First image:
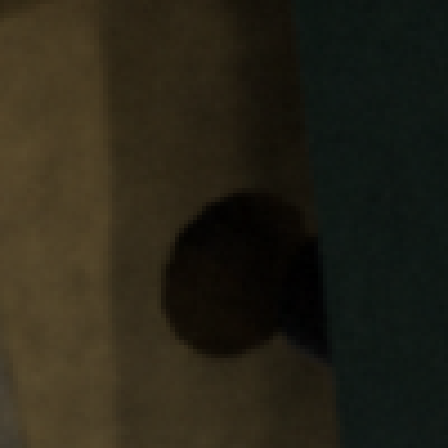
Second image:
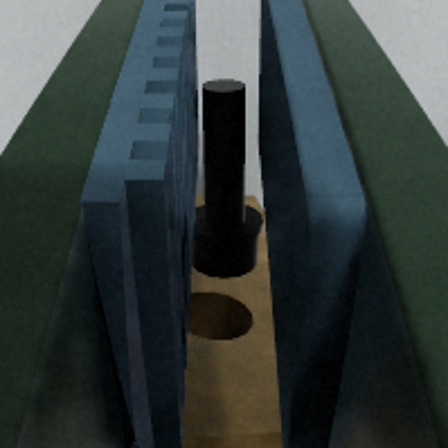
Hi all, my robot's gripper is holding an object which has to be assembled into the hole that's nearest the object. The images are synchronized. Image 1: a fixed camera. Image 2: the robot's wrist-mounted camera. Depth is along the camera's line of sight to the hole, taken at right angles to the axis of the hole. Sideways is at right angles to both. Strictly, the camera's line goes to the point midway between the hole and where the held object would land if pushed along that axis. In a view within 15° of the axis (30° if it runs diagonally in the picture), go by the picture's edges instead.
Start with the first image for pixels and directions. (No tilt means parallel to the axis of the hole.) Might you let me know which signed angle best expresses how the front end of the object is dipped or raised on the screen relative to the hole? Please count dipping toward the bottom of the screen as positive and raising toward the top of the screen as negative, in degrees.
+5°
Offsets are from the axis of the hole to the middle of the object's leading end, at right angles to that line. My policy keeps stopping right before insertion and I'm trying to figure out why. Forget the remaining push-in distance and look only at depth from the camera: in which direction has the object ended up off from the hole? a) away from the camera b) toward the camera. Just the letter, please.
b
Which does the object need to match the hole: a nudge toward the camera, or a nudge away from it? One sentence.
It needs a nudge away from the camera.
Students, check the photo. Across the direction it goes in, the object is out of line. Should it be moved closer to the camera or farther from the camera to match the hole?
Farther
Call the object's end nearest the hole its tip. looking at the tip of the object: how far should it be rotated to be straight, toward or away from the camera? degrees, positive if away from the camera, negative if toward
+7°
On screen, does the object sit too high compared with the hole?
Yes
